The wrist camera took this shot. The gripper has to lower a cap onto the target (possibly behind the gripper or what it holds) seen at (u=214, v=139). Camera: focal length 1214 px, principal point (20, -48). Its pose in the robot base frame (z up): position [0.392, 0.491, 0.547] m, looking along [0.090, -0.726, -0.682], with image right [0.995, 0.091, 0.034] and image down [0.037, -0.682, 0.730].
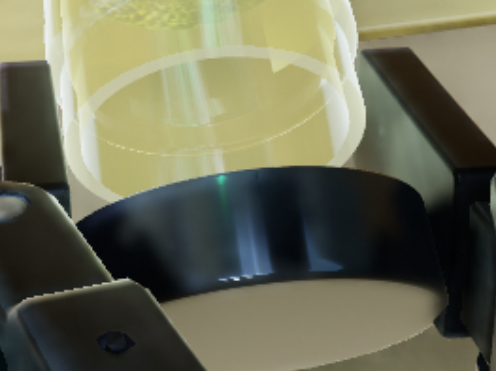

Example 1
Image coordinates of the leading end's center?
(236, 235)
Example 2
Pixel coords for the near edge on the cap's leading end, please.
(226, 170)
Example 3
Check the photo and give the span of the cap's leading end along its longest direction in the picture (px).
372
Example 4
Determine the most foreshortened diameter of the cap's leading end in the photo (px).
116
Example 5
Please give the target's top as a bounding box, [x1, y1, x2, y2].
[64, 46, 366, 217]
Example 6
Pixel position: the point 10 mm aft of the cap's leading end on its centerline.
(252, 318)
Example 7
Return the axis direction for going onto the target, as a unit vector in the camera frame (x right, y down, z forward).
[-0.03, -0.73, 0.68]
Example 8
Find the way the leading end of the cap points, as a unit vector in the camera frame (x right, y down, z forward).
[-0.08, -0.85, 0.53]
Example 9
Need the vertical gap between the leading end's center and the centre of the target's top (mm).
14.0
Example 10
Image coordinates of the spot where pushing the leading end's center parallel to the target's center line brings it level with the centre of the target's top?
(219, 138)
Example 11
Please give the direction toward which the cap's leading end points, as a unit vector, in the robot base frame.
[-0.07, 0.19, -0.98]
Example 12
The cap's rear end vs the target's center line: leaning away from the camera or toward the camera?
away
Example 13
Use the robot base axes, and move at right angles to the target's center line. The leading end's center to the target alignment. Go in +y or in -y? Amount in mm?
0.2 mm -y
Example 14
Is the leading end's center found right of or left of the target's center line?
right
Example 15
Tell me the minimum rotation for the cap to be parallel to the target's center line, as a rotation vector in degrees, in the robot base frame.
[-11, -4, 0]
